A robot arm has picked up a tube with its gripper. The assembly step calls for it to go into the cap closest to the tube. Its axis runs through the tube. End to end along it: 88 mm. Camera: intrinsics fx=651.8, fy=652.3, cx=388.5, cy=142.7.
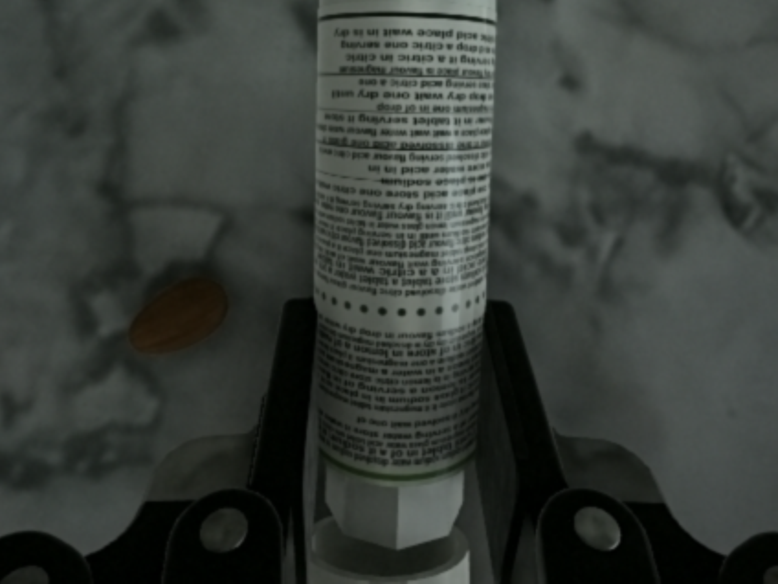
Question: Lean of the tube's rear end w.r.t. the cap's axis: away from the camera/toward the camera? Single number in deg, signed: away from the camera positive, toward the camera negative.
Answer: -14
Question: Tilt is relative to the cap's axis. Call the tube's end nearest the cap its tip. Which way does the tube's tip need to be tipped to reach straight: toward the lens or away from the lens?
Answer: Toward the lens, by 14°.
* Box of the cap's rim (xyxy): [311, 511, 457, 576]
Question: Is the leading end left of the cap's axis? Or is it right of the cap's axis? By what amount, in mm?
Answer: Right, 1.5 mm
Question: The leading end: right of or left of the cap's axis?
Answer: Right
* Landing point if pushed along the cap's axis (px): [393, 539]
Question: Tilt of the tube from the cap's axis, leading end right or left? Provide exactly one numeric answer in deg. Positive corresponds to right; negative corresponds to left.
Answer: -1
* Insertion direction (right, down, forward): [-0.02, 0.99, -0.16]
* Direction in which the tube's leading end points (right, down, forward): [-0.02, 1.00, 0.09]
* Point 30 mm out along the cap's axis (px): [387, 358]
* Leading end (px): [394, 502]
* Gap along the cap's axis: 6.0 mm
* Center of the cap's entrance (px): [384, 540]
